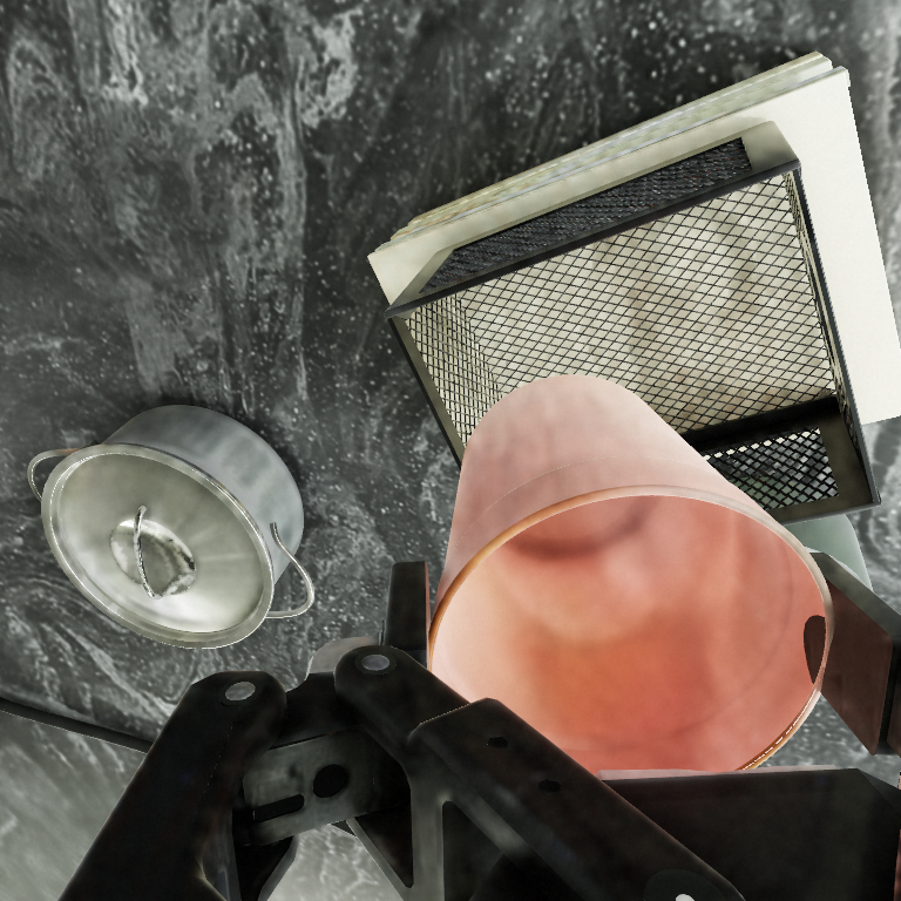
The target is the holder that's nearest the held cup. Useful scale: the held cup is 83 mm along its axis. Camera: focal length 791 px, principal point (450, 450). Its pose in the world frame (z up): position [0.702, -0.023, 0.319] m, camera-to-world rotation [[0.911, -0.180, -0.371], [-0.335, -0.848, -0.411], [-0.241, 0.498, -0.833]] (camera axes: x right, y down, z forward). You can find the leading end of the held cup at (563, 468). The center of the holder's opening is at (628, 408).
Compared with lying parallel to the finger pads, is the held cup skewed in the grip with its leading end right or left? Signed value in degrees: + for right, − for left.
0
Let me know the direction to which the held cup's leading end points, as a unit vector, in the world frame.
[-0.28, -0.01, -0.96]
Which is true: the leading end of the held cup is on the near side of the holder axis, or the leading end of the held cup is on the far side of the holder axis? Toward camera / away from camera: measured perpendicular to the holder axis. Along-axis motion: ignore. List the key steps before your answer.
Leading end at (563, 468), holder at (628, 408)
Gap along the axis ≈ 12.9 mm
Pushed straight in, it lands at (569, 445)
Its miss has a component of 46.1 px to the far side
Scale that way ≈ 3.09 px/mm
Offset = 46.1 / 3.09 = 14.9 mm
=> Far side
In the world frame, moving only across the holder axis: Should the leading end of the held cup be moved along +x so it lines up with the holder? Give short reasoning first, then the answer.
Move right ≈ 14.5 mm, along [0.92, -0.40, 0.00]
Move to the far side ≈ -14.9 mm, along [-0.40, -0.92, 0.00]
x: 14.5 × 0.92 + -14.9 × -0.4 = 19.3 mm
=> Yes
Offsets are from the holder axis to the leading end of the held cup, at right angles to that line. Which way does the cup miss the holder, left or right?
left
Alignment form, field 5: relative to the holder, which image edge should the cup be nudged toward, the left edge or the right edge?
Right edge
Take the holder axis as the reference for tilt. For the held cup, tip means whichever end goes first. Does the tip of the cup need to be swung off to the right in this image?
Yes.
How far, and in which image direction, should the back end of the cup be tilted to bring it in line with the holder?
15° to the left
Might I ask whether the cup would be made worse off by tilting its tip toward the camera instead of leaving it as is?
No
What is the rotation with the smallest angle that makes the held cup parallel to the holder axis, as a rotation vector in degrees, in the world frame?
[0, -16, 0]
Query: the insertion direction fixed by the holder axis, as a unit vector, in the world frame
[0.00, 0.00, -1.00]
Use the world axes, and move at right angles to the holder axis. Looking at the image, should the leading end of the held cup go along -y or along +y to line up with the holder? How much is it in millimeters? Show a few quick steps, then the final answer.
Move right ≈ 14.5 mm, along [0.92, -0.40, 0.00]
Move to the far side ≈ -14.9 mm, along [-0.40, -0.92, 0.00]
y: 14.5 × -0.4 + -14.9 × -0.92 = 7.9 mm
=> +y, 7.9 mm
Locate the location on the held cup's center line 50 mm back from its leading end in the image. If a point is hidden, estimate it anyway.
(597, 569)
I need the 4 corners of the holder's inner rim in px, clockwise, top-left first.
(389, 316), (793, 169), (875, 503), (514, 574)
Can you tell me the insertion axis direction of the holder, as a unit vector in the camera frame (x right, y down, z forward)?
[0.24, -0.50, 0.83]
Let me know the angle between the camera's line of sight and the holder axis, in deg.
27 deg
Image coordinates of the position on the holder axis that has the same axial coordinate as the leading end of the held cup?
(625, 430)
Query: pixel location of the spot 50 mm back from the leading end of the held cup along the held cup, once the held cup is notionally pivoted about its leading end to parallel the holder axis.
(536, 583)
